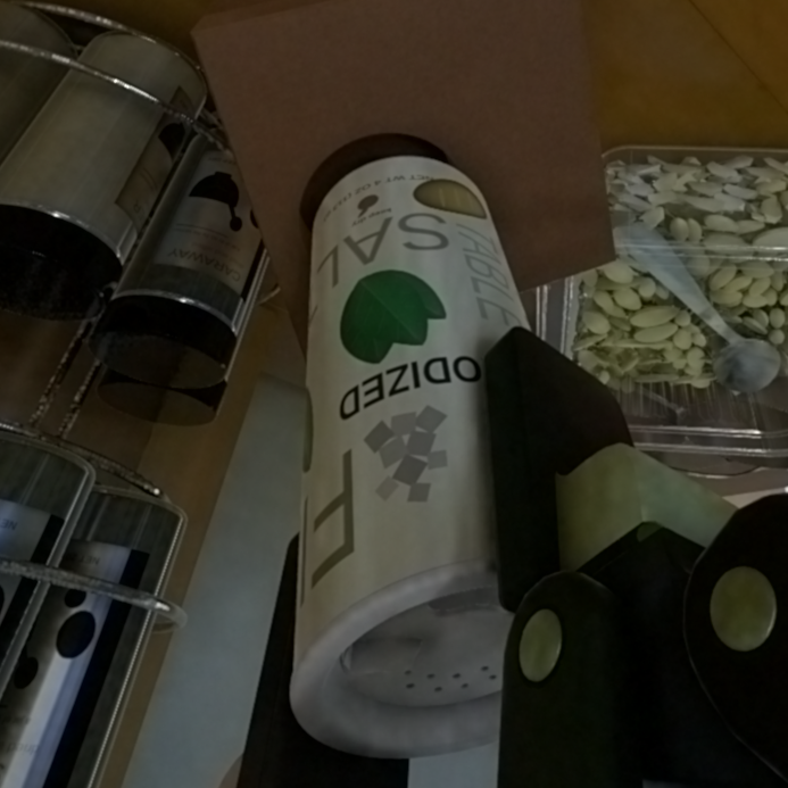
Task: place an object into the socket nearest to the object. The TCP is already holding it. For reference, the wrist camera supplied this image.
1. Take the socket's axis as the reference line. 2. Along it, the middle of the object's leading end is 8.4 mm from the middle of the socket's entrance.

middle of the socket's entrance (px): (387, 214)
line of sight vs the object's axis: 35°

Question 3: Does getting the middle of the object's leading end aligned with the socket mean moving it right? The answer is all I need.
no

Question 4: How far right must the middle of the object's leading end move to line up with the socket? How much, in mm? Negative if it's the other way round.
-2.1
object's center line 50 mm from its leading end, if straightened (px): (456, 348)

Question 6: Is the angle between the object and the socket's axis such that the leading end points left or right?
right

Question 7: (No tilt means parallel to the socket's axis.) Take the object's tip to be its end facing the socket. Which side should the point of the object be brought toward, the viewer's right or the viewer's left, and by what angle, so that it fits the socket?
The viewer's left, 9°

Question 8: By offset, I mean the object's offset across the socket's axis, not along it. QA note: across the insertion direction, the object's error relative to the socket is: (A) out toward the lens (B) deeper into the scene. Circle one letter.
B
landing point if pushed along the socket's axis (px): (396, 214)
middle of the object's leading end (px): (402, 228)

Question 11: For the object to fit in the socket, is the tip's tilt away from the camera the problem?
No
